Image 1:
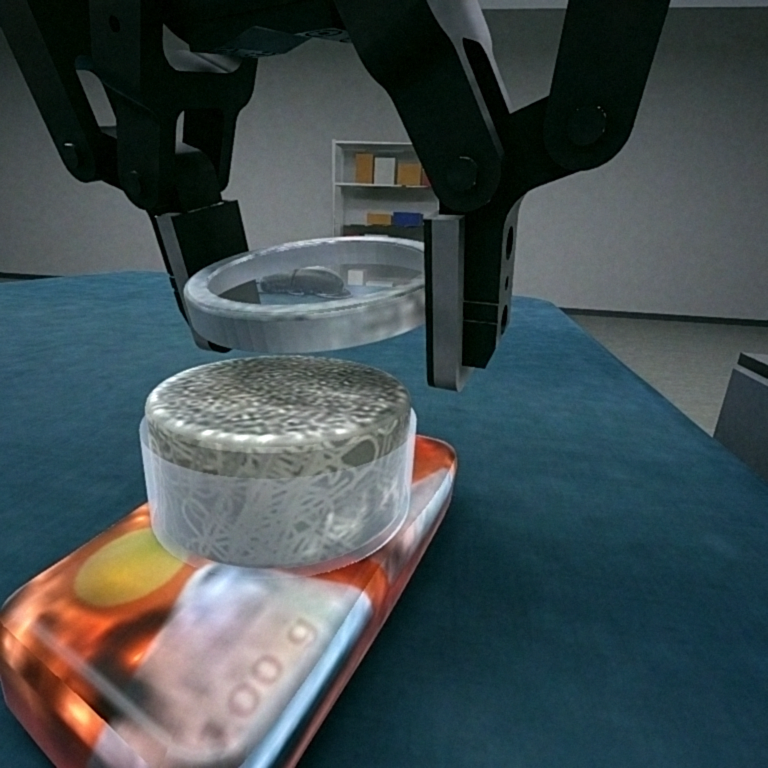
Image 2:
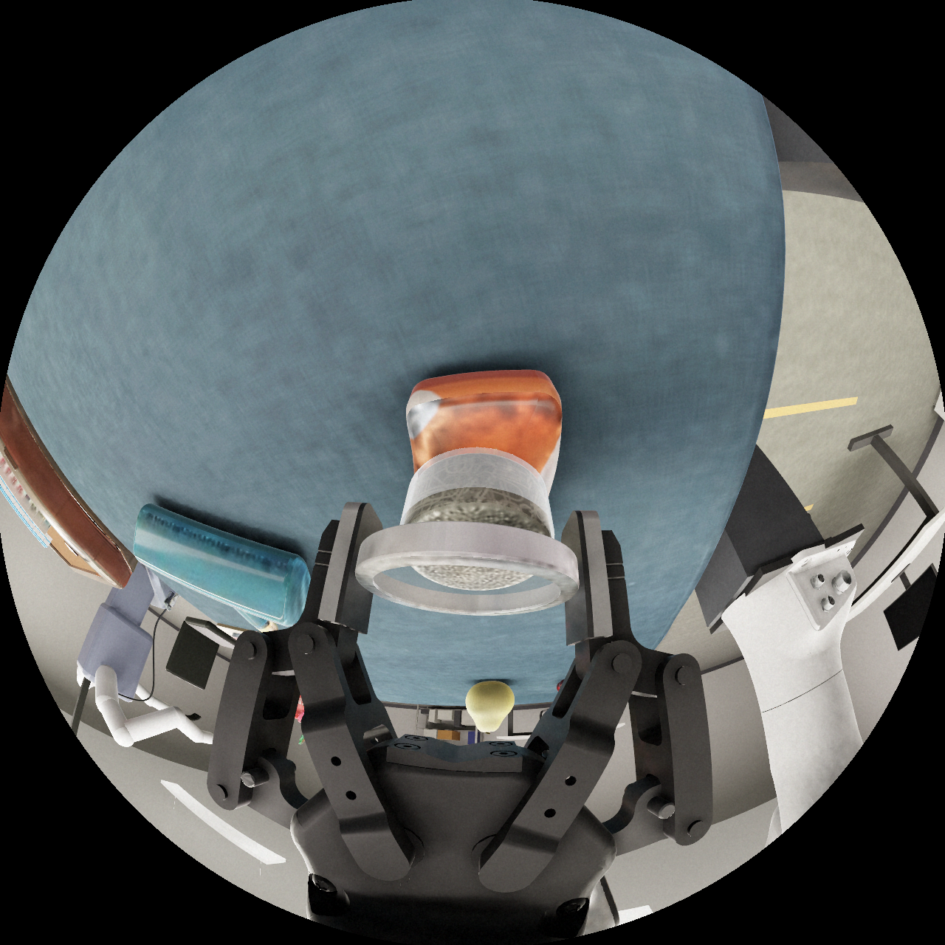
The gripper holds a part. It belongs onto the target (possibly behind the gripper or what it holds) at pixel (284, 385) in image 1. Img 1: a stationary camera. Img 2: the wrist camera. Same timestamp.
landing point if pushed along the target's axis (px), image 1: (324, 364)
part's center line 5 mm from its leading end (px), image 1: (321, 278)
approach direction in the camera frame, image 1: [-0.04, 0.95, 0.32]

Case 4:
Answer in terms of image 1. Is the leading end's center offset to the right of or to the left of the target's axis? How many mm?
9 mm right

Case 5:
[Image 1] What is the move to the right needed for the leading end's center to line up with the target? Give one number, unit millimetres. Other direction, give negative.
-9
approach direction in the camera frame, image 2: [0.04, -0.66, 0.75]

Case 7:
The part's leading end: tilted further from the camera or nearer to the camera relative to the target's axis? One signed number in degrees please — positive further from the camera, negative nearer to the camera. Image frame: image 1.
+10

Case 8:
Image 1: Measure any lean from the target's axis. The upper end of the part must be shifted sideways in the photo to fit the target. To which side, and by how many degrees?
Right, 8°

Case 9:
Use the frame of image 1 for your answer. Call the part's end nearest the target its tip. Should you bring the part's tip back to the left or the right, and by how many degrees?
The left, 8°
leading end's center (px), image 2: (467, 569)
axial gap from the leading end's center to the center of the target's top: 17 mm

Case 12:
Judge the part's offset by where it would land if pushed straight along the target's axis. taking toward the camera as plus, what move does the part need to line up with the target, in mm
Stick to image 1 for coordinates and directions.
+17 mm

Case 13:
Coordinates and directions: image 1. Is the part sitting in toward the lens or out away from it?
out
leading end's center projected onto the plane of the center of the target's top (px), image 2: (470, 523)
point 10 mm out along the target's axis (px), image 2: (474, 580)
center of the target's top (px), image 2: (475, 556)
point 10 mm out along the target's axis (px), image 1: (283, 341)
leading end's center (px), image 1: (324, 297)

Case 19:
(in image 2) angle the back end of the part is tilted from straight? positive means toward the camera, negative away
-13°

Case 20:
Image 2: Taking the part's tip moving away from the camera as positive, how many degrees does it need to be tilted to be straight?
13°
